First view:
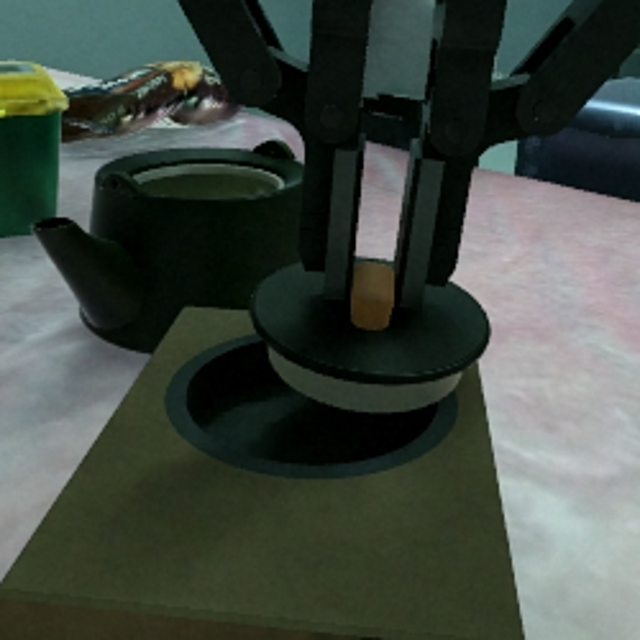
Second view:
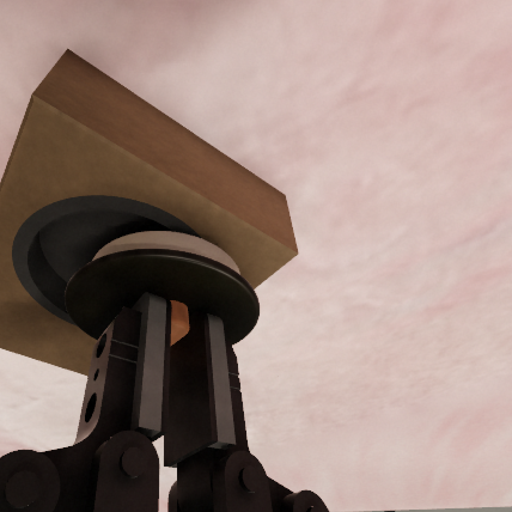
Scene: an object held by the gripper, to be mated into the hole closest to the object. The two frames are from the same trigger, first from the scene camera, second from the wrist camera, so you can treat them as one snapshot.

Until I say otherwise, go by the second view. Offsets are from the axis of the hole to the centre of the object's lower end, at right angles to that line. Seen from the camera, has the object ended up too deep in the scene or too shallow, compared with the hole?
Too shallow
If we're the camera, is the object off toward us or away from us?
toward us
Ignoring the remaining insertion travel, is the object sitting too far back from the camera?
No.
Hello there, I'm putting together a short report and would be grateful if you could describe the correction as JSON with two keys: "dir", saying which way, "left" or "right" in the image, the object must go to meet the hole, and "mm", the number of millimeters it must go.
{"dir": "left", "mm": 15.9}
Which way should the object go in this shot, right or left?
It should go left.
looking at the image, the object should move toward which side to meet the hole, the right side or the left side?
the left side
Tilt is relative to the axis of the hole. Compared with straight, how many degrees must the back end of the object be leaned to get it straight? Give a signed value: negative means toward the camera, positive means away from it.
-6°
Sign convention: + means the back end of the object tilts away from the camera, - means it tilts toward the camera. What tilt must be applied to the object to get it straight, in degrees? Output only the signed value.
-6
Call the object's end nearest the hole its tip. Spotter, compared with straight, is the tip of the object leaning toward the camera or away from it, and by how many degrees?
Toward the camera, 6°
